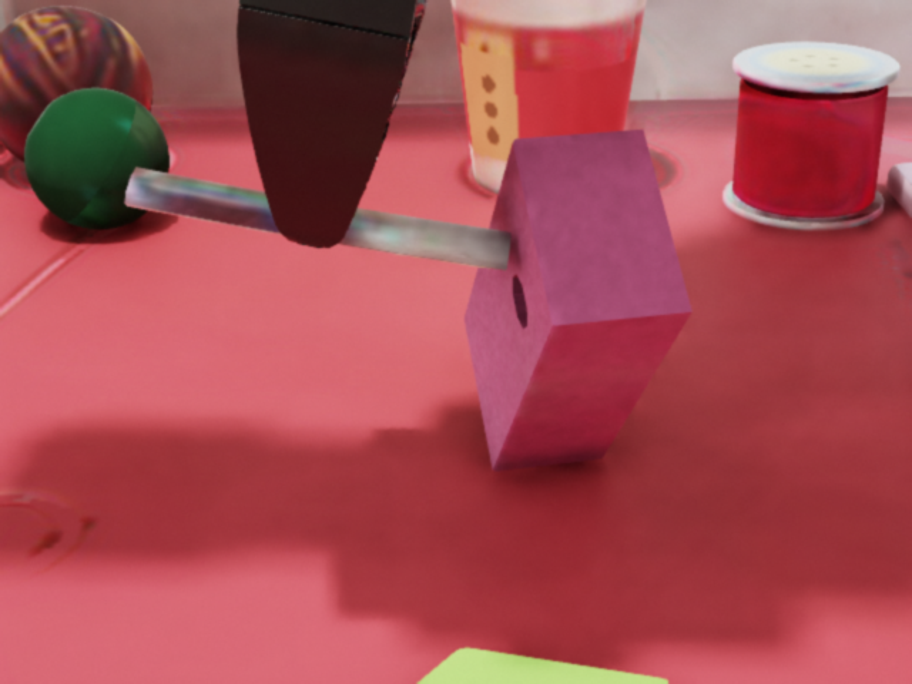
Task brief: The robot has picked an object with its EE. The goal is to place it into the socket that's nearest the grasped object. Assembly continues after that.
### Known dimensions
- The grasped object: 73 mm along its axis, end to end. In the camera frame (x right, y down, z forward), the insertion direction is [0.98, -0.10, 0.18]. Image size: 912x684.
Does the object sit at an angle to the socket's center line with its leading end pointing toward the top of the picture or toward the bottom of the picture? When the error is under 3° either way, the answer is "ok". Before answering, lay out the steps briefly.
Leading end at (508, 251)
50 mm back along its center line: (249, 206)
If it were straight, that would be at (244, 275)
The difference has a component of 70.1 px toward the top of the picture
At about 5.37 px/mm, that's 70.1 / 5.37 = 13.1 mm
Its back end leans asin(13.1 / 50) = 15° that way, so its leading end points toward the bottom of the picture
Answer: Down
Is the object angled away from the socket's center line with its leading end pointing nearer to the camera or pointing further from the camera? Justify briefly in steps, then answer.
If it were straight, the object would be seen about 77° from end-on
It's seen about 87° from end-on
Its back end leans 87 - 77 = 10° further from the camera, so its leading end points nearer to the camera
Answer: Nearer
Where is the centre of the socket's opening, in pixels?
(519, 301)
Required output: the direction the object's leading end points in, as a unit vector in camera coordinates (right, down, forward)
[0.99, 0.17, 0.02]
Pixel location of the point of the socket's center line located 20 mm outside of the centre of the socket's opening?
(417, 311)
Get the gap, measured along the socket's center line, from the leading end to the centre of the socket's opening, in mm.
1.5 mm
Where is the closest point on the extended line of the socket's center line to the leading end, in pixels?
(512, 302)
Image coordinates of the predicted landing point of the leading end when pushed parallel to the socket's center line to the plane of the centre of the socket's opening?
(516, 251)
